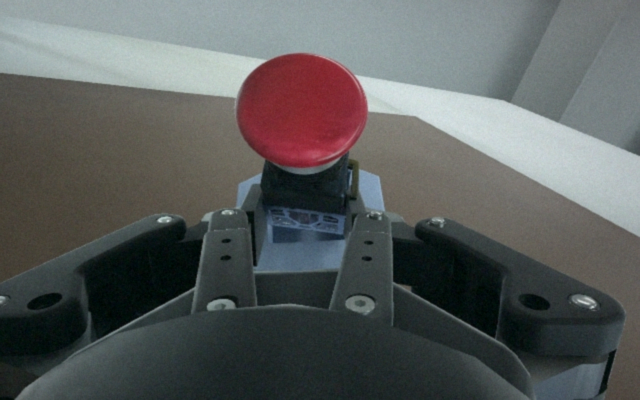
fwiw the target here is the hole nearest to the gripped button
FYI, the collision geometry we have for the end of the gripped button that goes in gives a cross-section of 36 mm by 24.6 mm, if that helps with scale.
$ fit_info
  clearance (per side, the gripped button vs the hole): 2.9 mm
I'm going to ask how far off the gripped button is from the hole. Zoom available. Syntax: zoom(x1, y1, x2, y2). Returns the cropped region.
zoom(140, 20, 490, 370)
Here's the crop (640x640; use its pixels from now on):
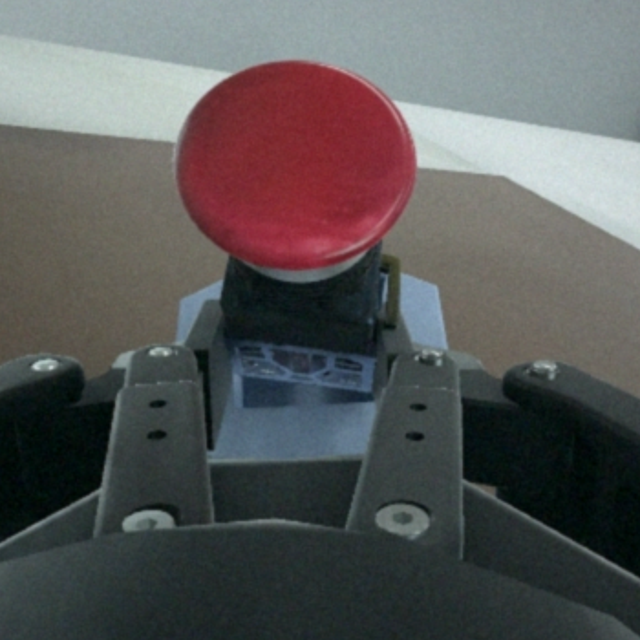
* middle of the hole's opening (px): (310, 354)
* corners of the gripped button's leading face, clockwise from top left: (250, 298), (381, 314), (371, 394), (233, 376)
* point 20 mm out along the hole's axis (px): (305, 309)
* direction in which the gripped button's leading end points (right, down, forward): [0.02, 0.42, 0.91]
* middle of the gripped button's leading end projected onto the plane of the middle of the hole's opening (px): (309, 353)
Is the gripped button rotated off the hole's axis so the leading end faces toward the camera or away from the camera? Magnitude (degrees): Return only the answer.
10° away
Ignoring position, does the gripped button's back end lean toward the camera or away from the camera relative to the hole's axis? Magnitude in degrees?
10° toward
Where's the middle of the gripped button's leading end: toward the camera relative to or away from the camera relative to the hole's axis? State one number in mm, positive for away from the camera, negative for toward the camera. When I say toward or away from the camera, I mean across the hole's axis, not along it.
0
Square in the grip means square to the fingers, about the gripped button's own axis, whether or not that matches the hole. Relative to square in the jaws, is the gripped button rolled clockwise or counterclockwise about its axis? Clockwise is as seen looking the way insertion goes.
clockwise
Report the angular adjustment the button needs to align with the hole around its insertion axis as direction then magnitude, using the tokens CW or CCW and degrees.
CCW 11
